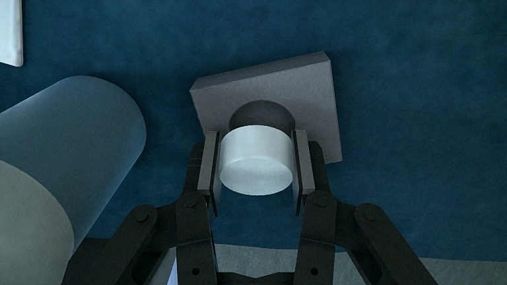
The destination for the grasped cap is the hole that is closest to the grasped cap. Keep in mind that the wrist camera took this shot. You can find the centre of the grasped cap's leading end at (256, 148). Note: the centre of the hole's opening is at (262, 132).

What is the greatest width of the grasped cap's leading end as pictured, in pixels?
72
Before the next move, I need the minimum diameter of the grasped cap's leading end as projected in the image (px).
42
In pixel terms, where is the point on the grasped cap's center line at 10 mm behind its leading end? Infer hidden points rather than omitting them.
(256, 164)
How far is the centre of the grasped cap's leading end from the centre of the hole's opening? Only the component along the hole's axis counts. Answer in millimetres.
19.1 mm
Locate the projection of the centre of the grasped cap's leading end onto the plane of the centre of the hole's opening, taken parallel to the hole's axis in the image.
(257, 131)
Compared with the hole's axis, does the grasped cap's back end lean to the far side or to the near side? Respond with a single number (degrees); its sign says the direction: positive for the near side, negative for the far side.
-26
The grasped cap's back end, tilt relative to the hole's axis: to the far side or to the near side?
far side
